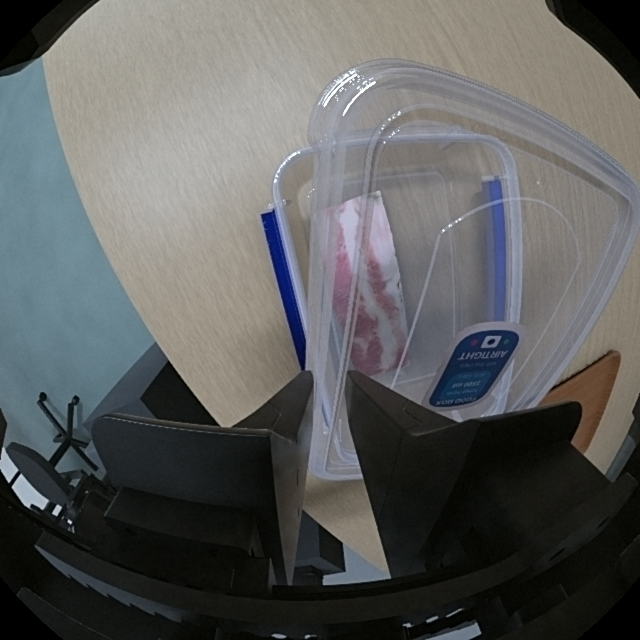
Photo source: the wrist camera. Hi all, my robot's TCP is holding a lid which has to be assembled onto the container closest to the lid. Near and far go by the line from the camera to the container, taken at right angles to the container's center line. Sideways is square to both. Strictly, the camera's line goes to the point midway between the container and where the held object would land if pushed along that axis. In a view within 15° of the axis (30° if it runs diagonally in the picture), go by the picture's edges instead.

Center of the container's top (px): [430, 329]
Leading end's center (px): [459, 354]
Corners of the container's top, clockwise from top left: [264, 155], [512, 136], [501, 424], [341, 469]
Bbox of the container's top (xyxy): [264, 136, 512, 469]
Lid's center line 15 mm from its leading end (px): [472, 379]
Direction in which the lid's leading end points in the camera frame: [-0.05, -0.62, 0.78]
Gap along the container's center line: 30.4 mm
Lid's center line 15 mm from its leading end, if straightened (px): [475, 371]
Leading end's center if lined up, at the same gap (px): [454, 356]
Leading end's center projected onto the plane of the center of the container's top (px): [434, 327]
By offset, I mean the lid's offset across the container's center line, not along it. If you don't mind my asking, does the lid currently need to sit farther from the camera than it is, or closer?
closer
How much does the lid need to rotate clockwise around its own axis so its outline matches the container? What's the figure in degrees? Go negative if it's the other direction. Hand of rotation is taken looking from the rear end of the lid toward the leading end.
-13.9
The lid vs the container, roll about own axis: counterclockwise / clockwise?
Clockwise
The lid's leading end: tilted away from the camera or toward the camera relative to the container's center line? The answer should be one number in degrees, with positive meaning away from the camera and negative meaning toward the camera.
-11.0
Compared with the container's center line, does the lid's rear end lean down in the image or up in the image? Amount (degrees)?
Down, 11.4°
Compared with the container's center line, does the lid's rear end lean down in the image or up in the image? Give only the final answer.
Down
